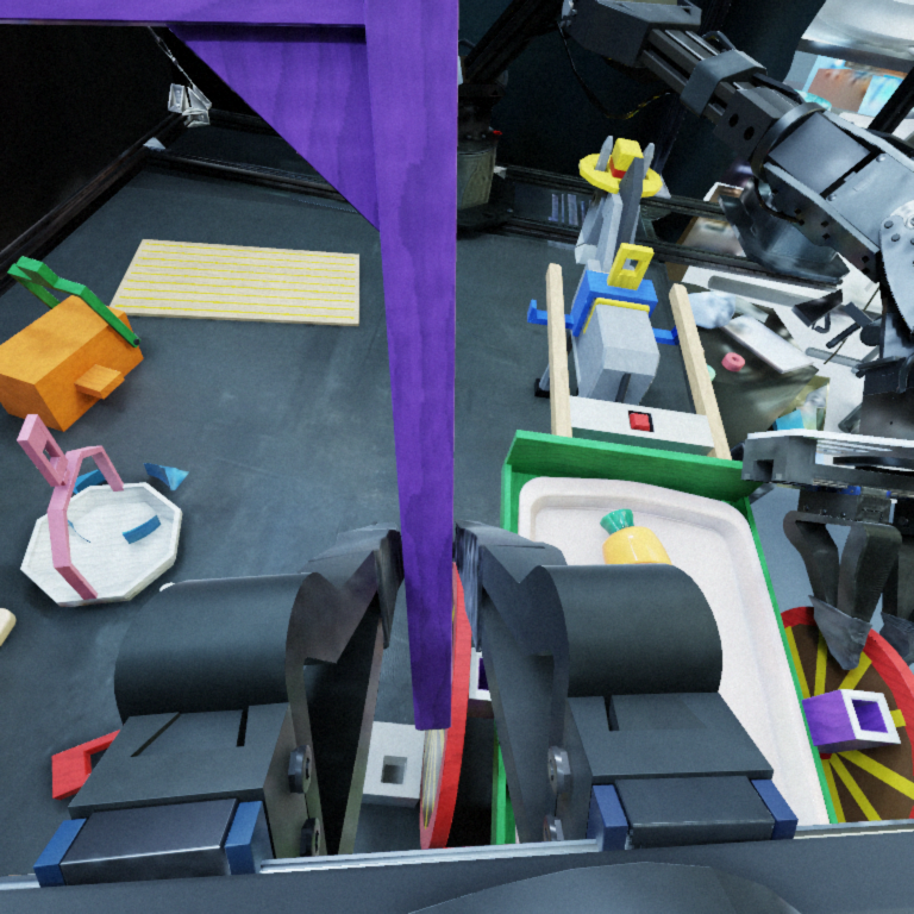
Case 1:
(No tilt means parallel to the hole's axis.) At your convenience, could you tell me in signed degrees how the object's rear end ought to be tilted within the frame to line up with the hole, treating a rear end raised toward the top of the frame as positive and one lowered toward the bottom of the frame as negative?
-14°
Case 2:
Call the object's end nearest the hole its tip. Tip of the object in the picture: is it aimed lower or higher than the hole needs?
lower
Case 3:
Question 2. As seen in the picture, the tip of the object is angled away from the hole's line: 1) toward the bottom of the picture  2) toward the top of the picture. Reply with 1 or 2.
1
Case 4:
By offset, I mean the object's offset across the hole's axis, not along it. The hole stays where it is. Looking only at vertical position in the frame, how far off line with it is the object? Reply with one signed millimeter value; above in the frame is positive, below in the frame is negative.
-6 mm
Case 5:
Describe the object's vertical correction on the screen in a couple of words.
Move it up
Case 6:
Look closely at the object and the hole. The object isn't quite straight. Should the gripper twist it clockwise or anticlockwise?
clockwise
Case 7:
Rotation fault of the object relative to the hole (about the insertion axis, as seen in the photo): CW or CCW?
CCW
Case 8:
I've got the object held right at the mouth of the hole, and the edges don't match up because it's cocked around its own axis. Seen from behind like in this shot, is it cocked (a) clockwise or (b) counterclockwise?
b
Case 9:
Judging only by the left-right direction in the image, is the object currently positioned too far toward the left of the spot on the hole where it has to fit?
No
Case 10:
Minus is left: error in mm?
7 mm
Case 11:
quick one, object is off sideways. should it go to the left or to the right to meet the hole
to the left
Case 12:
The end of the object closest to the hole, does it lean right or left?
It leans right.
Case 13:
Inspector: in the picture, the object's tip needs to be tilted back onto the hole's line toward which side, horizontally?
Left
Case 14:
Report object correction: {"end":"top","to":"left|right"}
{"end":"top","to":"right"}
